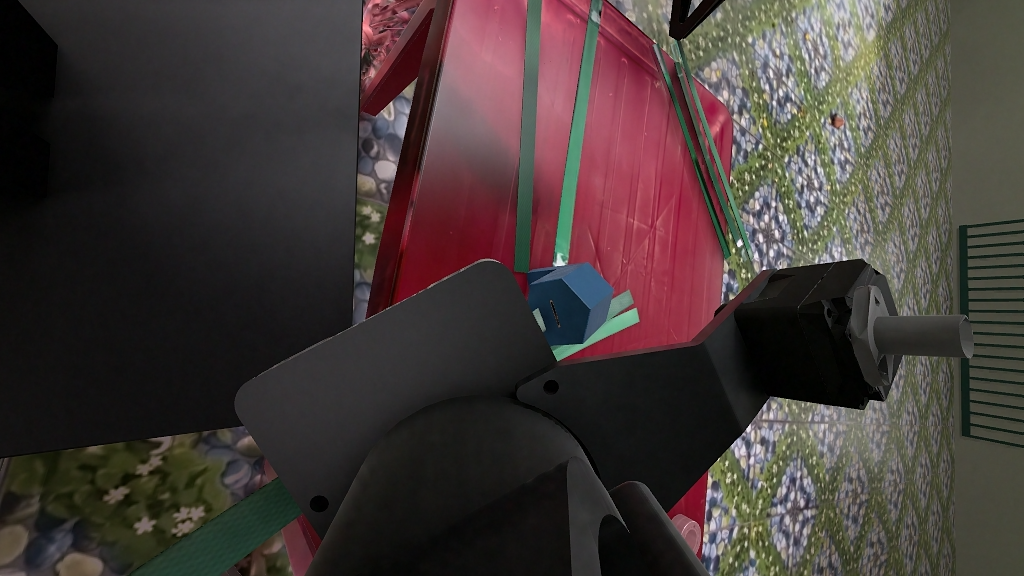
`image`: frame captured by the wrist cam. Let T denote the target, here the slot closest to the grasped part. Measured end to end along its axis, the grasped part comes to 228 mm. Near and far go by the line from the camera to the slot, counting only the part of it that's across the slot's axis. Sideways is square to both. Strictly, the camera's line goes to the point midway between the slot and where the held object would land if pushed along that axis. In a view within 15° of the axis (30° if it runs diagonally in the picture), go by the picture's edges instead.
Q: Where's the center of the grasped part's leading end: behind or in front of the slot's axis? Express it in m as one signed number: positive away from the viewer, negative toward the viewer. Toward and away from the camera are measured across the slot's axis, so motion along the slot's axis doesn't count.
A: +0.0031

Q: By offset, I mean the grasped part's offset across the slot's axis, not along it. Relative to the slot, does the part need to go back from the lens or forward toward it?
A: Forward toward the lens, 3.1 mm.

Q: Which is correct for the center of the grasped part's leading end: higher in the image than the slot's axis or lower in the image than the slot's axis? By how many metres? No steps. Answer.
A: 0.0024 m higher

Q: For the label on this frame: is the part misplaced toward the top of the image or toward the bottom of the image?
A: Top
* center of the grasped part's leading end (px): (542, 318)
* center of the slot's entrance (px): (555, 313)
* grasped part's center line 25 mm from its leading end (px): (520, 333)
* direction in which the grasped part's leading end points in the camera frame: [0.59, -0.30, 0.75]
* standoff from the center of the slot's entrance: 0.0106 m
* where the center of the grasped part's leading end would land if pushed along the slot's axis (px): (550, 313)
